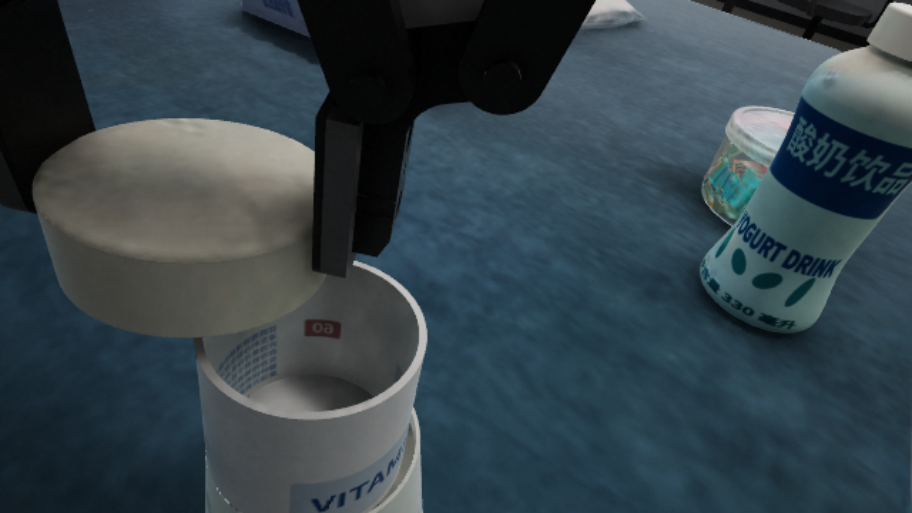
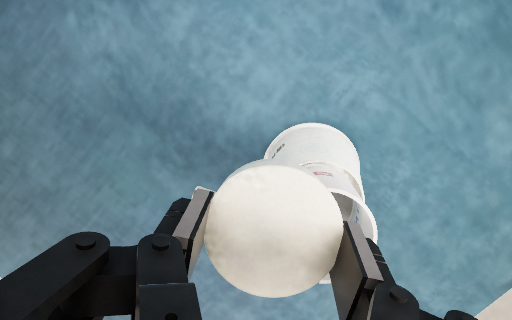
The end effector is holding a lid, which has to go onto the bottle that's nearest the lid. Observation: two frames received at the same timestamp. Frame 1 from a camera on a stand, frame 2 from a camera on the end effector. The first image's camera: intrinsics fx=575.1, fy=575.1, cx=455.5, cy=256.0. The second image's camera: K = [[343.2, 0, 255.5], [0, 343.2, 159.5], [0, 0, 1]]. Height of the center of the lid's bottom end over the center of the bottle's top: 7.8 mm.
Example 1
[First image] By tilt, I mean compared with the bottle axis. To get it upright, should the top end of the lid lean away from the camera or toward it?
toward
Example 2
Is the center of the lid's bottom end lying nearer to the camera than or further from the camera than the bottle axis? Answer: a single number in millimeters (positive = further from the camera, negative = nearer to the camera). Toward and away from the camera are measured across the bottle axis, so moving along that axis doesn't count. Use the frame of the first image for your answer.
16.1
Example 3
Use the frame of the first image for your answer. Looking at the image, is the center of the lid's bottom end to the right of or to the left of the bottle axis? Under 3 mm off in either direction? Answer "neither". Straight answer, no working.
Left
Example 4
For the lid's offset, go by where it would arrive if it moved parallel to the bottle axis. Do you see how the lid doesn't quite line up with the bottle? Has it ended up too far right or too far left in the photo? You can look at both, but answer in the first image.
It's ended up too far left.
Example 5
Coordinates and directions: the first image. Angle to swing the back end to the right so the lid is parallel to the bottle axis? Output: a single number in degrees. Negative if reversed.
-2
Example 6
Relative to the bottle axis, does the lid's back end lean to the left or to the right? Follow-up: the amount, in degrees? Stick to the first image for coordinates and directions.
2 degrees right
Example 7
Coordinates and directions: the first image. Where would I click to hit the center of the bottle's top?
(316, 324)
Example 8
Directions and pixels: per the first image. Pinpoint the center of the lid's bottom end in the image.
(204, 252)
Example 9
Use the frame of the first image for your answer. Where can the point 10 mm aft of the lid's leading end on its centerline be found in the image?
(202, 213)
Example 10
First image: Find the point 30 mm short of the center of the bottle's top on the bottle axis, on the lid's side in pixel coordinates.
(322, 210)
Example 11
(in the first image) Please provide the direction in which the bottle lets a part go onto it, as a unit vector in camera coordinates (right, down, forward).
[-0.18, 0.78, 0.60]
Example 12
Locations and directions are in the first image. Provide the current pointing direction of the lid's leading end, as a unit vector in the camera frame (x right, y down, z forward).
[-0.20, 0.80, 0.56]
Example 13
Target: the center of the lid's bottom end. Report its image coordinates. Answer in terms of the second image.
(272, 217)
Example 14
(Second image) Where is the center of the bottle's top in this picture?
(324, 237)
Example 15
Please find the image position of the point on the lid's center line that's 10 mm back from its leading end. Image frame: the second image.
(272, 226)
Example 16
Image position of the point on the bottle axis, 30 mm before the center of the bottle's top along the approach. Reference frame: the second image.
(335, 272)
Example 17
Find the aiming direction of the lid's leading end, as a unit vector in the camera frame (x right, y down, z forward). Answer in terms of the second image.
[0.03, -0.18, 0.98]
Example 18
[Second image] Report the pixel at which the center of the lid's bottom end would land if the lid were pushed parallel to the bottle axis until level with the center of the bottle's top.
(272, 211)
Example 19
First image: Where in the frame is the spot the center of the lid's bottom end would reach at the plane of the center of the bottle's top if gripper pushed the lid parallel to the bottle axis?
(207, 279)
